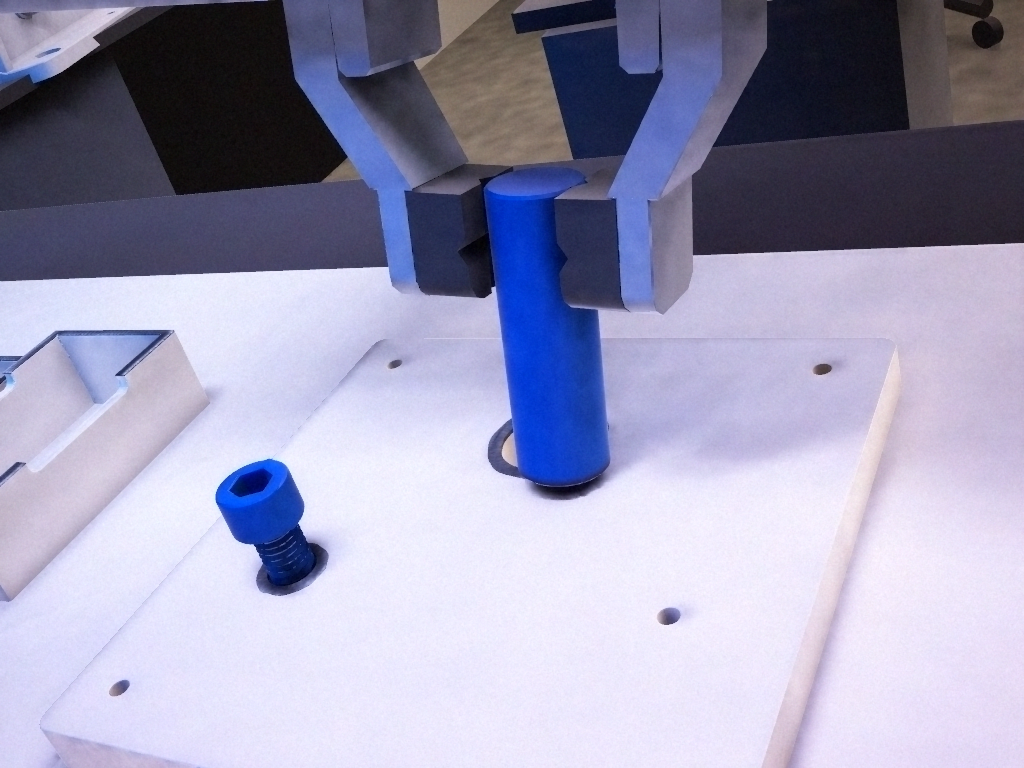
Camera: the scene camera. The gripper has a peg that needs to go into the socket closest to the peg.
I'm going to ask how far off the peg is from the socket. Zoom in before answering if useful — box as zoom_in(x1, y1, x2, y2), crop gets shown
zoom_in(210, 150, 750, 690)
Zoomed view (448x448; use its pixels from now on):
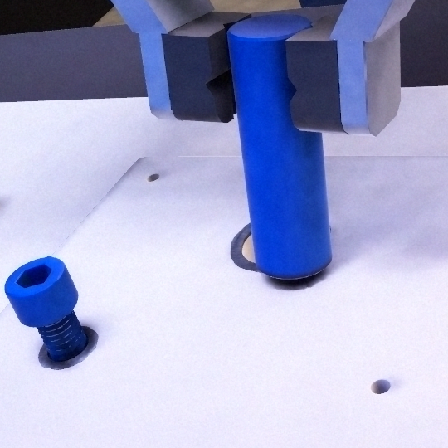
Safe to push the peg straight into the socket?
Not yet. Tilt the peg's top 10 degrees to the left and 5 degrees toward the viewer, pivoting on its bottom. Move the peg 1.5 mm to the left and 11.7 mm away from the viewer. Then push it straight in.
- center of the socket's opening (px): (279, 239)
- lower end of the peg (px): (293, 260)
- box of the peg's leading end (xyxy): [255, 241, 332, 280]
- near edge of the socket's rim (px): (286, 261)
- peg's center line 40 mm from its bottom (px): (274, 73)
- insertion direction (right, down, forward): [0.27, 0.82, 0.51]
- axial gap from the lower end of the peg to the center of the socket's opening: 1.9 mm
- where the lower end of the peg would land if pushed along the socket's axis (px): (296, 267)
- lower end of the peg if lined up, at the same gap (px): (277, 232)
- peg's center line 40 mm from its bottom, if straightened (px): (239, 88)
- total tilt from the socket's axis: 11 degrees
